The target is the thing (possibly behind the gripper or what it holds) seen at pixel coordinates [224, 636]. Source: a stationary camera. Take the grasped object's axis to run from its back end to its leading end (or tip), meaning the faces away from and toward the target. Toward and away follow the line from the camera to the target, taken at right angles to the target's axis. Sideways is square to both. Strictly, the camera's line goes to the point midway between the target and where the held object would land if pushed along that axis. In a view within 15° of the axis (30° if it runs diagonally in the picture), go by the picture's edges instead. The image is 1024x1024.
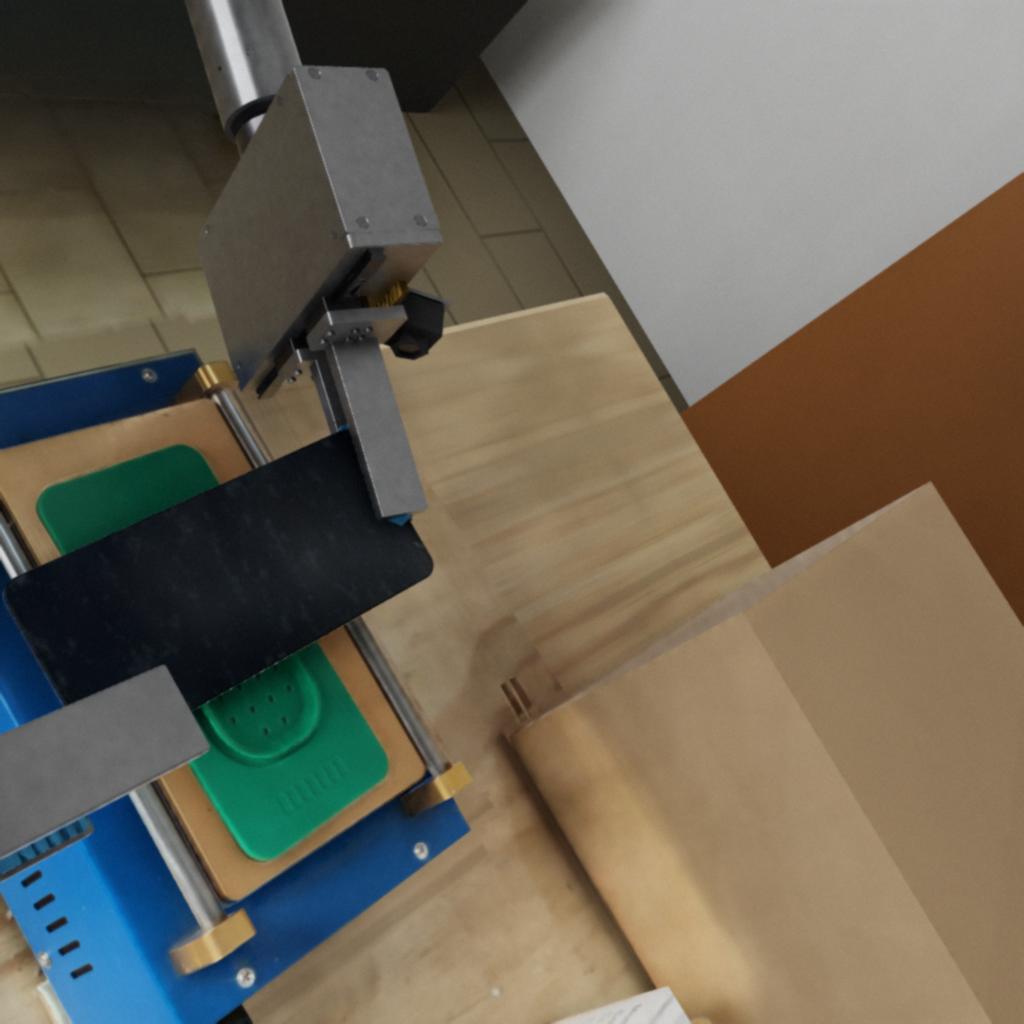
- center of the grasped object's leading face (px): (235, 580)
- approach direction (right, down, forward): [-0.62, 0.45, 0.64]
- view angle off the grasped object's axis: 24 deg
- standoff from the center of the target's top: 0.0236 m
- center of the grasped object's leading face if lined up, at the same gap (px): (252, 614)
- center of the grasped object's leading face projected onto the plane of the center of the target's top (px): (208, 603)
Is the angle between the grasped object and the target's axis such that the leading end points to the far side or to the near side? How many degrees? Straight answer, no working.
far side, 15 deg
